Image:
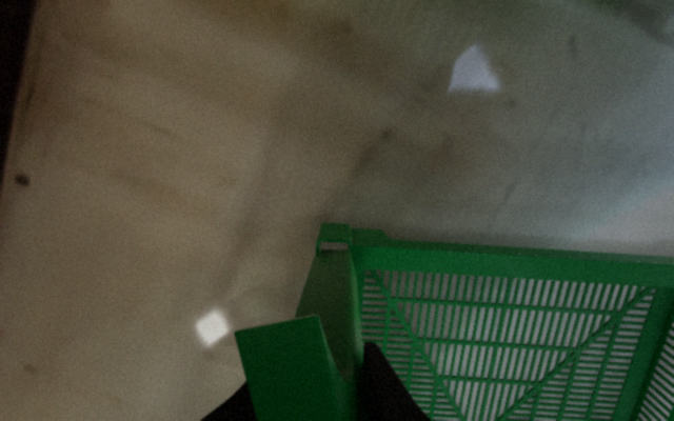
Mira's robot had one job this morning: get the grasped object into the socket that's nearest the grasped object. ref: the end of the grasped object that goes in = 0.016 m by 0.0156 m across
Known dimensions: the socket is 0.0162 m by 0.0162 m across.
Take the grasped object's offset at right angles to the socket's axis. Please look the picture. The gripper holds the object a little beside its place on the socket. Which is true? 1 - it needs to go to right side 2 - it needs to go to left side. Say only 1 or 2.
2
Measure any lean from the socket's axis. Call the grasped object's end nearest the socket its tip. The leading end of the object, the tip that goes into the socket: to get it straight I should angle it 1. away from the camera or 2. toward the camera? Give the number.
2
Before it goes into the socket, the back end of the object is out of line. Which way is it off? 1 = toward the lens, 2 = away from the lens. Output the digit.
1
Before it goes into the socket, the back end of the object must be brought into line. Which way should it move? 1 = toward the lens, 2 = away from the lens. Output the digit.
2
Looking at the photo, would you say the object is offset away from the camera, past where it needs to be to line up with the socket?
Yes
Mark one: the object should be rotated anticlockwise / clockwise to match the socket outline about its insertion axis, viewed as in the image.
clockwise
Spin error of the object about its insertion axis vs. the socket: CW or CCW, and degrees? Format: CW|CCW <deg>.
CCW 15.5
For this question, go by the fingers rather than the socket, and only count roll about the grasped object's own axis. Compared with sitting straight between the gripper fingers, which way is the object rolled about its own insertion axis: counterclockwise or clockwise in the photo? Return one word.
counterclockwise
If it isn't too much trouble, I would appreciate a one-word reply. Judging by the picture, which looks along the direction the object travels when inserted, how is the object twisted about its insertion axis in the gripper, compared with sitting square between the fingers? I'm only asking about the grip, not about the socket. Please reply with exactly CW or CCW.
CCW
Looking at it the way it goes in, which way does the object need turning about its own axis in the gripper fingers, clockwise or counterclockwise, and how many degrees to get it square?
14.7° clockwise
